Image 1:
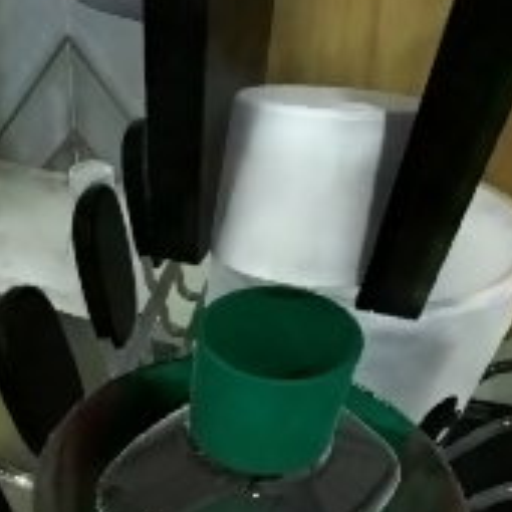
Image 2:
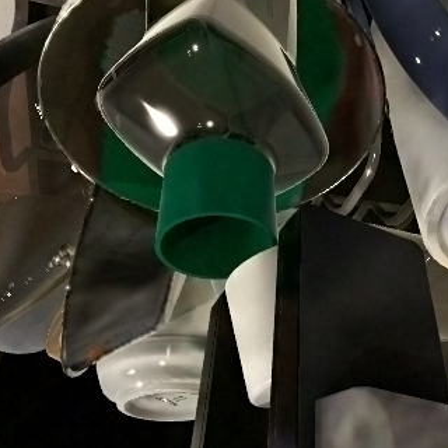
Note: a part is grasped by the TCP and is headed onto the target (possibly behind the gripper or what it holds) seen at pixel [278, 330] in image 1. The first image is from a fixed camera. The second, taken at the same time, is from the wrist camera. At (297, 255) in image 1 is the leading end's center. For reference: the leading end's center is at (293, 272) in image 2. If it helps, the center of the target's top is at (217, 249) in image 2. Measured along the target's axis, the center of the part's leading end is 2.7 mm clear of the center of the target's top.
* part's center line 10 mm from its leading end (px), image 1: (317, 173)
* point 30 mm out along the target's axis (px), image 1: (340, 43)
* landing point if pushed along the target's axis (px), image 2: (292, 258)
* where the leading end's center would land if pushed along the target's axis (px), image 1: (293, 274)
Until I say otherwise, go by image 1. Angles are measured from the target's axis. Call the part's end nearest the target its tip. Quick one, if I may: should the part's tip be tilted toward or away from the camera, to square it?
Away
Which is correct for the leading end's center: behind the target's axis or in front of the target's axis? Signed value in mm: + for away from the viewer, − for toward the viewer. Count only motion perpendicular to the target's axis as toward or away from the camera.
+13.1
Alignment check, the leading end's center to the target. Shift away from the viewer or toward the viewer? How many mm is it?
toward, 13.1 mm
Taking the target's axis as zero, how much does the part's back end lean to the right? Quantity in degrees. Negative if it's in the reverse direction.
+1
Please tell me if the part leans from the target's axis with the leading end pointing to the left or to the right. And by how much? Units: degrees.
left, 1 degree
